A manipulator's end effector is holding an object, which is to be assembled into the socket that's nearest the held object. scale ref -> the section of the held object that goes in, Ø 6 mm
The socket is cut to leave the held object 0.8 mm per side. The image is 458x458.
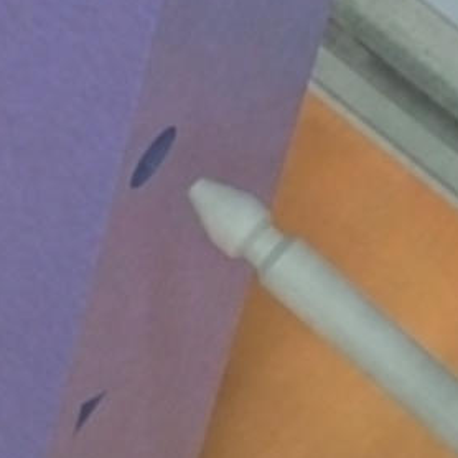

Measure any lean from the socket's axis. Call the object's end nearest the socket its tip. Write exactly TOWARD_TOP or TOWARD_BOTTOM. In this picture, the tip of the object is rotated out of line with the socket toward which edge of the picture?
TOWARD_TOP
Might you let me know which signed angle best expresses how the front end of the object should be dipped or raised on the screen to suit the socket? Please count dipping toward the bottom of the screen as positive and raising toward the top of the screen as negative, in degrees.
+6°
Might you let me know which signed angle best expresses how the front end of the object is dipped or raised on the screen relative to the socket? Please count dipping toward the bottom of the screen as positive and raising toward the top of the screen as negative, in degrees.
-6°
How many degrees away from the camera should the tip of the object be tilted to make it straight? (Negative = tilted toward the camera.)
9°
